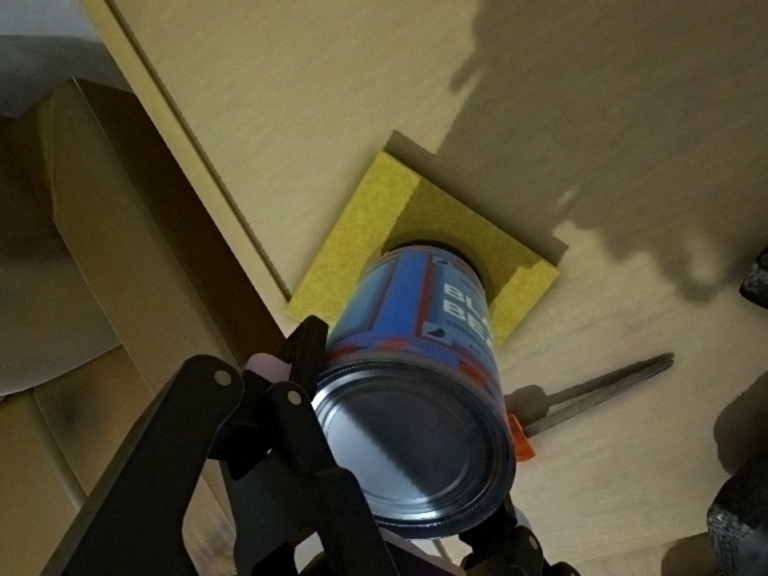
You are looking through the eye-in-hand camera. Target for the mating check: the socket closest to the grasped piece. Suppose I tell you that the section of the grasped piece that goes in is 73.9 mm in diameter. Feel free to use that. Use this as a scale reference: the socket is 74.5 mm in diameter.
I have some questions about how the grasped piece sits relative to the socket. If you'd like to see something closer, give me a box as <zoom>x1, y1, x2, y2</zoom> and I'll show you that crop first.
<zoom>240, 186, 630, 576</zoom>
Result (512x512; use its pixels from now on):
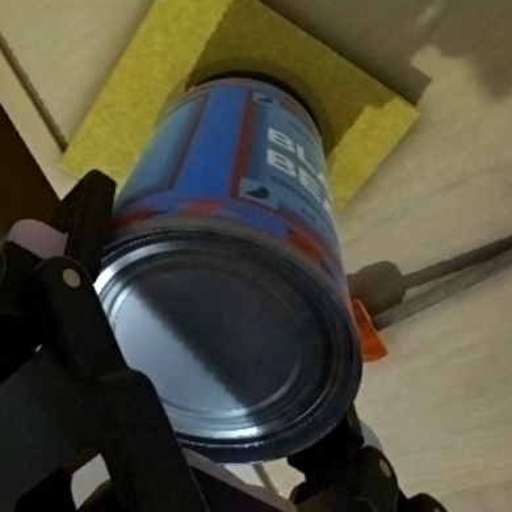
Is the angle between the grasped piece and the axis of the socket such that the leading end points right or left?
left
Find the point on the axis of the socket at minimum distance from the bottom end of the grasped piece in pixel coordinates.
(236, 159)
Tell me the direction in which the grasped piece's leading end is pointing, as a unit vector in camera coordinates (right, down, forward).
[0.16, -0.38, 0.91]
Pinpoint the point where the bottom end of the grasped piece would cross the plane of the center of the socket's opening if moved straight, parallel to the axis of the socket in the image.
(240, 147)
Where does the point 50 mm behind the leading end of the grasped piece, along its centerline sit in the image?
(225, 218)
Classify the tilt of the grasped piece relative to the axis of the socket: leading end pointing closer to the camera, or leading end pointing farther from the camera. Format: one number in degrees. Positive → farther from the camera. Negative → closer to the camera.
-9
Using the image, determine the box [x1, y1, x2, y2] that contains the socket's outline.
[165, 70, 321, 221]
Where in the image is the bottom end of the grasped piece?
(236, 158)
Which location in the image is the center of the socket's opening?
(241, 148)
